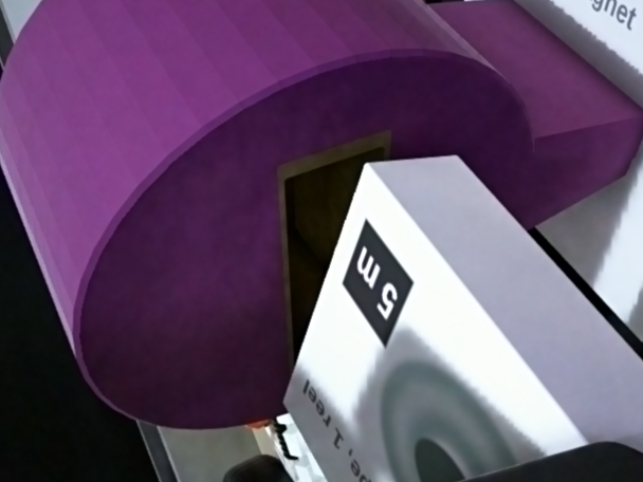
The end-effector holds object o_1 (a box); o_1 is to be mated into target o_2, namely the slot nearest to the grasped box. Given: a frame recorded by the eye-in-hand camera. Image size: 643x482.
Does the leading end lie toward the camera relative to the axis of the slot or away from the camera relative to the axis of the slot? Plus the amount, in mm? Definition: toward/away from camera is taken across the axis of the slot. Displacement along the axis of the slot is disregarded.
toward, 9.4 mm
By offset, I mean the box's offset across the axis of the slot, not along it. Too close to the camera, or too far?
Too close.
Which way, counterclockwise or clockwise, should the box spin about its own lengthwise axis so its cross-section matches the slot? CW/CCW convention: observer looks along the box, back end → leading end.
counterclockwise
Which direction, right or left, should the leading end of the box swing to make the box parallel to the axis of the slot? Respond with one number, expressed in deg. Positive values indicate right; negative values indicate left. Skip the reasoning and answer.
0
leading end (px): (360, 287)
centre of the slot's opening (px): (333, 270)
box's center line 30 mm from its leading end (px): (472, 449)
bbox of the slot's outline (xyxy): [284, 144, 384, 369]
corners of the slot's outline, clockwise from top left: (284, 179), (384, 144), (369, 335), (293, 369)
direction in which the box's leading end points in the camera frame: [-0.50, -0.66, 0.55]
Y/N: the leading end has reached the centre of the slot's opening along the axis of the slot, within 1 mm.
no
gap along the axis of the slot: 11.6 mm
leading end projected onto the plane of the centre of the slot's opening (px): (324, 236)
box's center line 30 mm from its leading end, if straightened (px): (473, 449)
